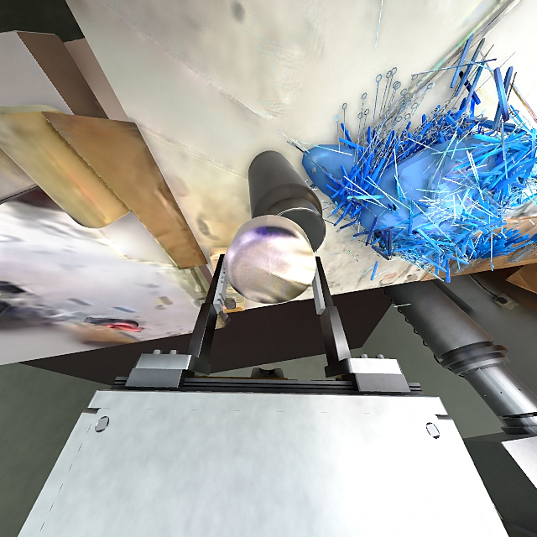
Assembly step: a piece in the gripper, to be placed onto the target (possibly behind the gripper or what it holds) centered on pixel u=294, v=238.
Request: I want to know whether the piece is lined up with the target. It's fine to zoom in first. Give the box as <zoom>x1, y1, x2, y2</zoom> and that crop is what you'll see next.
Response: <zoom>140, 170, 350, 380</zoom>
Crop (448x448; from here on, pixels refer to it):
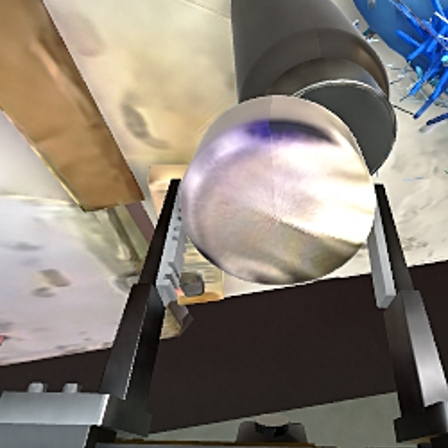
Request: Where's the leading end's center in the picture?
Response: (278, 179)
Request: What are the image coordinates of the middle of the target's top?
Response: (328, 146)
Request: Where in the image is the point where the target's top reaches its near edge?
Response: (315, 82)
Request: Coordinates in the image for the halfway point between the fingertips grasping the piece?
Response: (277, 192)
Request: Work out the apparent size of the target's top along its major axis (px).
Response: 144 px
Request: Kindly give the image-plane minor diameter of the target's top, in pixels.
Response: 113 px
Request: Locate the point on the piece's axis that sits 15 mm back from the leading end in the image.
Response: (277, 199)
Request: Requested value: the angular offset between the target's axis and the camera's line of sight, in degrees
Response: 37°
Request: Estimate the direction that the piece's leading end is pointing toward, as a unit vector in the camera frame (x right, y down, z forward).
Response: [0.03, -0.57, 0.82]
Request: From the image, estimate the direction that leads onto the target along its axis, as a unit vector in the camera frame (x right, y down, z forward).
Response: [-0.11, -0.69, 0.71]
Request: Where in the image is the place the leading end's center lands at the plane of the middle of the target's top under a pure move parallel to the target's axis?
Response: (274, 160)
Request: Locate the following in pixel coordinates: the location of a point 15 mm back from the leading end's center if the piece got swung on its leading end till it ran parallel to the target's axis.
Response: (282, 205)
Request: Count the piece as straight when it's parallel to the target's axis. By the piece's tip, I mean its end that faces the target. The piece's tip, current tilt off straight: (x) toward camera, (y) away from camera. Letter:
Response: y
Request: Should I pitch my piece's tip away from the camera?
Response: No.
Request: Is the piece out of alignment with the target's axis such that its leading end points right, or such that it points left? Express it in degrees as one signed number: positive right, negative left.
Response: 5
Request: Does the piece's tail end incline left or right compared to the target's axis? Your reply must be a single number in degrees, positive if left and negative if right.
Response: 5
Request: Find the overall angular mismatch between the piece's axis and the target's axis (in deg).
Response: 13°
